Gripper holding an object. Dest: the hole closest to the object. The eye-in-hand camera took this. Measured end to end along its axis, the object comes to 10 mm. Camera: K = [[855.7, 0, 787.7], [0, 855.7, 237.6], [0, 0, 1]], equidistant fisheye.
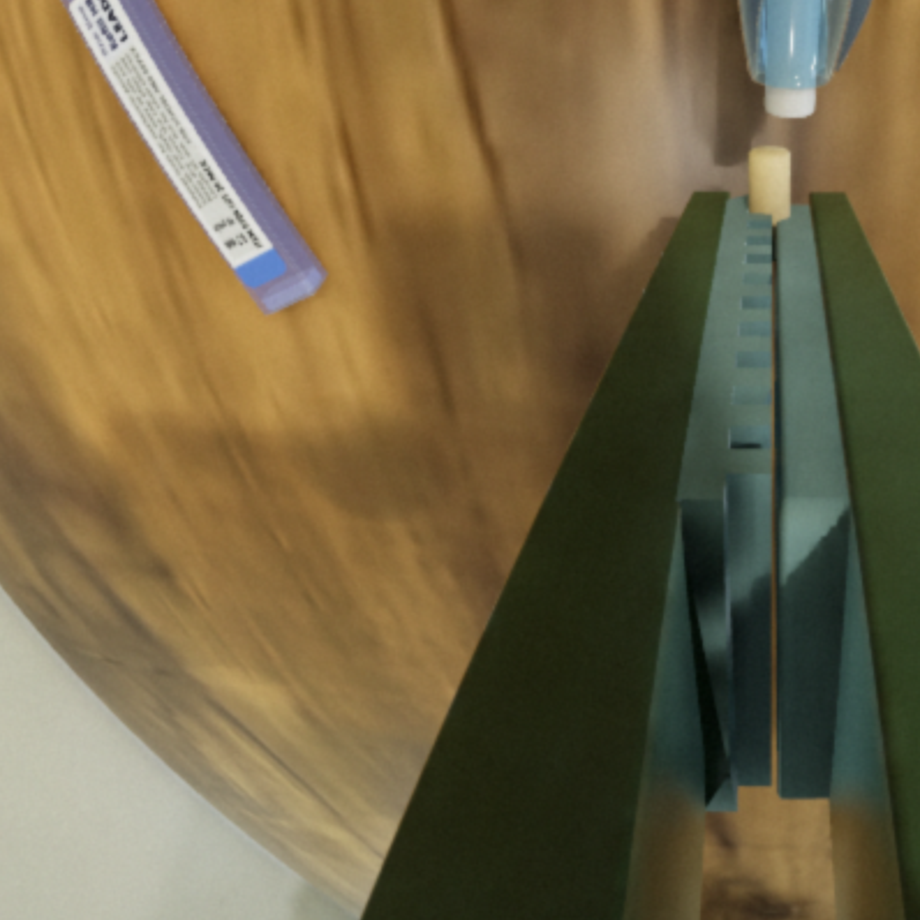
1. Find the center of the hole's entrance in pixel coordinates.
(789, 110)

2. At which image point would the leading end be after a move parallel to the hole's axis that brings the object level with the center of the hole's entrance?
(770, 117)

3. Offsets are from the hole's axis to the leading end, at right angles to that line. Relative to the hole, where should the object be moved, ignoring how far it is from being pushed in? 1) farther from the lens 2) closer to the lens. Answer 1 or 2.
1

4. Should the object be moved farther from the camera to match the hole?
Yes

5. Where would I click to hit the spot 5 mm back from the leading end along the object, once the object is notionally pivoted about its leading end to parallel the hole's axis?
(767, 204)

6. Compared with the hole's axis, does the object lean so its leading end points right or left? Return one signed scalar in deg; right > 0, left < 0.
-1.5

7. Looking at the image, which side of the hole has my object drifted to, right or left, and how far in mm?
Left, 1.6 mm

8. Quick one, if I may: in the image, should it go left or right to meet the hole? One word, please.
right

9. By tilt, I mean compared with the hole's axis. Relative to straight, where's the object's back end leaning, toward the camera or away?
It's leaning toward the camera.

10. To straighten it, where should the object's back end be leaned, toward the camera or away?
It should be leaned away from the camera.

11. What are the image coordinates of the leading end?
(769, 150)

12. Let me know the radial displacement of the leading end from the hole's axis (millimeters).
2.7 mm
